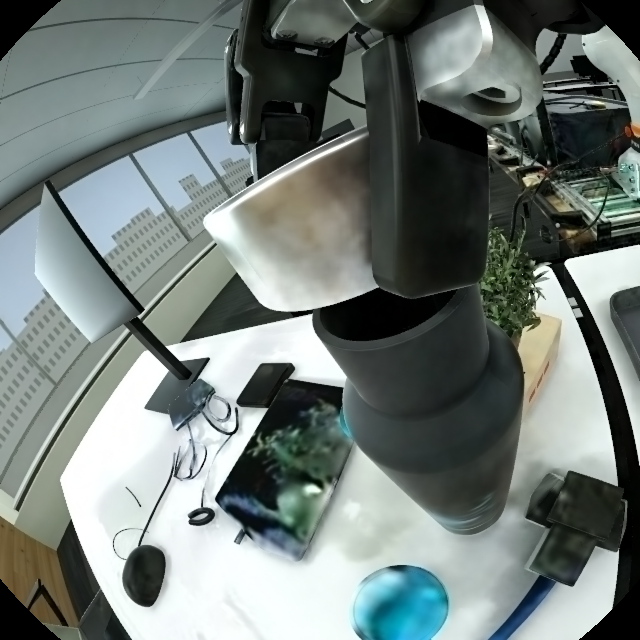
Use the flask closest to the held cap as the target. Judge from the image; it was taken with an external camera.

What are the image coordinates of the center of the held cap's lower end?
(354, 236)

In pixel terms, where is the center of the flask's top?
(387, 283)

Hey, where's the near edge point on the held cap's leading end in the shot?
(378, 289)

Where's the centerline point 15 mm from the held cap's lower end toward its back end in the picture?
(326, 182)

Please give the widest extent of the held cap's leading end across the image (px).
228

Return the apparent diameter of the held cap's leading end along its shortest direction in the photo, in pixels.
85

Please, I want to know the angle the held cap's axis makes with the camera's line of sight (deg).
70.8

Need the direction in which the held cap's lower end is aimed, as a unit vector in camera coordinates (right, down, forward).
[0.47, 0.72, 0.51]

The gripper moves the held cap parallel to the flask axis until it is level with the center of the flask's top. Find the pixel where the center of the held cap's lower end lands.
(380, 288)

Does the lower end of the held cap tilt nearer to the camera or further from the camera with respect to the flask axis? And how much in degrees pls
0.3° nearer

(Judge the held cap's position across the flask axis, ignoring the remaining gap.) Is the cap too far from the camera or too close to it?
Too close to the camera, by 0.8 mm.

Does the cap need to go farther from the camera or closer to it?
Farther from the camera, by 0.8 mm.
